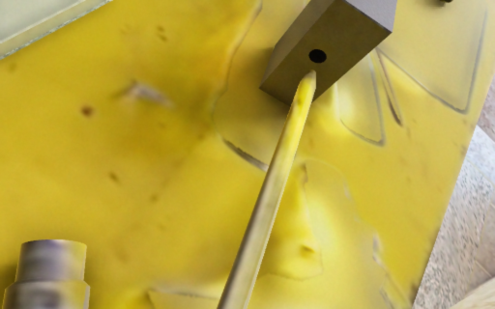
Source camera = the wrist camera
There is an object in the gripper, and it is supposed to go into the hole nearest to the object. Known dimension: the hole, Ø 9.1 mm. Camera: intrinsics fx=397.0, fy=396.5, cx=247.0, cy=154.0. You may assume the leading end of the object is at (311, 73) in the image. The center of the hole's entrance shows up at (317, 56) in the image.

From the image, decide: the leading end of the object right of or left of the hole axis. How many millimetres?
0 mm
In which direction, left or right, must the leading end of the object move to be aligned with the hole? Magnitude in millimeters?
0 mm
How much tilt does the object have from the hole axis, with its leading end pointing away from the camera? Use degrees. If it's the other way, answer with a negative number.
10
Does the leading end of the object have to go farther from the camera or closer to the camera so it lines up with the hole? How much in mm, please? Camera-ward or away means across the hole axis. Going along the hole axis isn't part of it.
1 mm farther
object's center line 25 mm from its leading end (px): (301, 103)
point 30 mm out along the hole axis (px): (305, 99)
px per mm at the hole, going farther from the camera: 1.5
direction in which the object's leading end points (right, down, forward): [0.30, -0.69, 0.66]
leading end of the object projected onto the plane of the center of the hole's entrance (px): (317, 55)
